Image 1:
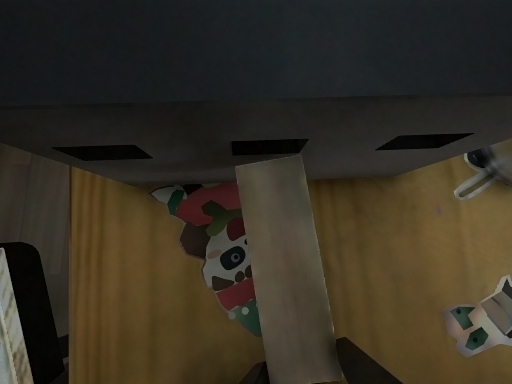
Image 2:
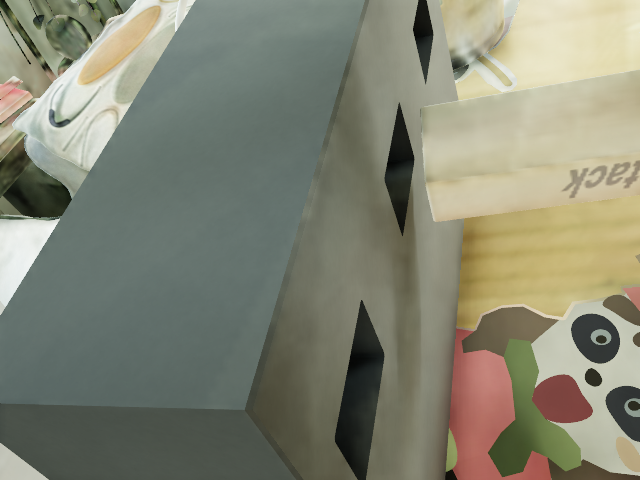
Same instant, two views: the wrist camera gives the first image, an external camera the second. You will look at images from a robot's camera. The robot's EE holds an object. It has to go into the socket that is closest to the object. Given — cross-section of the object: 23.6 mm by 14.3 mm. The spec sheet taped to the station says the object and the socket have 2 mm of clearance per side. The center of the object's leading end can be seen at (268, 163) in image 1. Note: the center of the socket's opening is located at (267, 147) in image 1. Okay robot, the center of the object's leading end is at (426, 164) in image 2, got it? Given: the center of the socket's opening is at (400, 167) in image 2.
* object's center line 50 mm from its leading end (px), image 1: (292, 299)
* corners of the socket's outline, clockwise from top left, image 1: (228, 141), (309, 138), (298, 153), (232, 155)
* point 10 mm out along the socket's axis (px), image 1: (268, 173)
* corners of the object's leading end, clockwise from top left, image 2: (419, 106), (428, 148), (433, 223), (424, 182)
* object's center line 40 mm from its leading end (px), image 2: (612, 135)
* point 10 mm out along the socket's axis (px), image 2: (443, 163)
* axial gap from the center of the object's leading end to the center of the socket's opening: 0.6 cm
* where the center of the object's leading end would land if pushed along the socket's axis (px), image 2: (400, 166)
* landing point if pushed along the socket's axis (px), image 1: (267, 147)
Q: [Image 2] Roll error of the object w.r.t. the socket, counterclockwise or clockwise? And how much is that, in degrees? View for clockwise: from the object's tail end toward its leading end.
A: counterclockwise, 7°
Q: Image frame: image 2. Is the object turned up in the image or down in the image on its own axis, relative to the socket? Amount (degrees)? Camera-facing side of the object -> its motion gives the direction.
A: down, 7°
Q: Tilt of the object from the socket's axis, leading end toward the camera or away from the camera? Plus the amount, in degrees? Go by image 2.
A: toward, 7°
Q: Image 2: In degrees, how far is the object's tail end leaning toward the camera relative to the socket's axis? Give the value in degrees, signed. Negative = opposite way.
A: -7
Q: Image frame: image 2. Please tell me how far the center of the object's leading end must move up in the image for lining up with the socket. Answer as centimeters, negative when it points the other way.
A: 0.0
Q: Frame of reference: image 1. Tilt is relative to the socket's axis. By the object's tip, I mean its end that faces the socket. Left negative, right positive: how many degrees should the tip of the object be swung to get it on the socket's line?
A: 7°
